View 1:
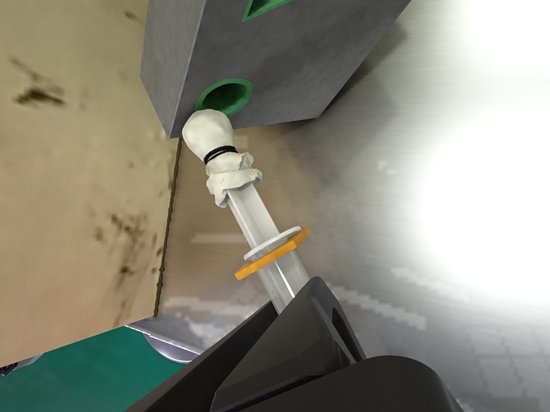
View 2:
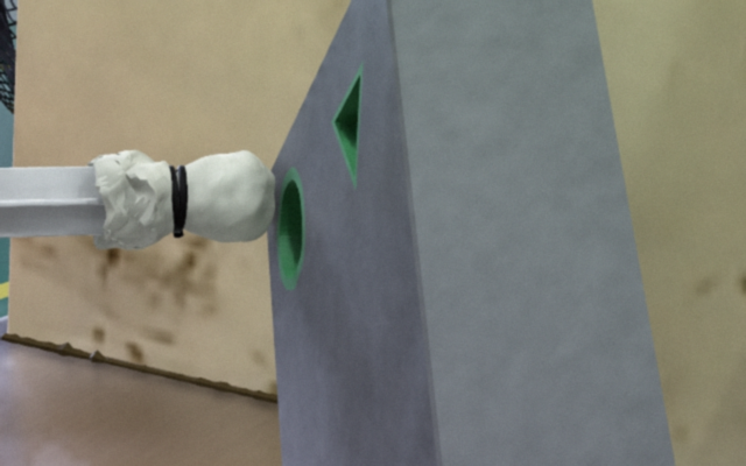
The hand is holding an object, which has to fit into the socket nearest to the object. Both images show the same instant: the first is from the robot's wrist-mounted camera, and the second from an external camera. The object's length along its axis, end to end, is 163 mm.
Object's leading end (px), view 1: x=200, y=116
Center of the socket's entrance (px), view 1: x=224, y=100
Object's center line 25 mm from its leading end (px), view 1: x=227, y=167
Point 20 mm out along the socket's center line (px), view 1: x=245, y=140
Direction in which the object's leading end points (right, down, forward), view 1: [-0.47, -0.86, 0.19]
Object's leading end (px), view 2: x=273, y=197
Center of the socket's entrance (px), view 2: x=290, y=230
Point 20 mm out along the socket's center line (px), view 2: x=191, y=228
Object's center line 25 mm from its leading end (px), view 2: x=152, y=200
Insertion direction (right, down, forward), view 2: [0.96, 0.02, 0.28]
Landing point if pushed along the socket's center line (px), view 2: x=280, y=198
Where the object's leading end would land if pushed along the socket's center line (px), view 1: x=198, y=113
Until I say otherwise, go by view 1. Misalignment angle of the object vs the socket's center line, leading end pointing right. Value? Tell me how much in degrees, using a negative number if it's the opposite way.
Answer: -1.3
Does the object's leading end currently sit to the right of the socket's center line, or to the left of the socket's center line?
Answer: Left
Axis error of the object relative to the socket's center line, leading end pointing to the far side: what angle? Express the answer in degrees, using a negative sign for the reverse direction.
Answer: -2.8
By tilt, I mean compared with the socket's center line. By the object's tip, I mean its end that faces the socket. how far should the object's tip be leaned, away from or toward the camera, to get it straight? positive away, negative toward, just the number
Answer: +2.8°
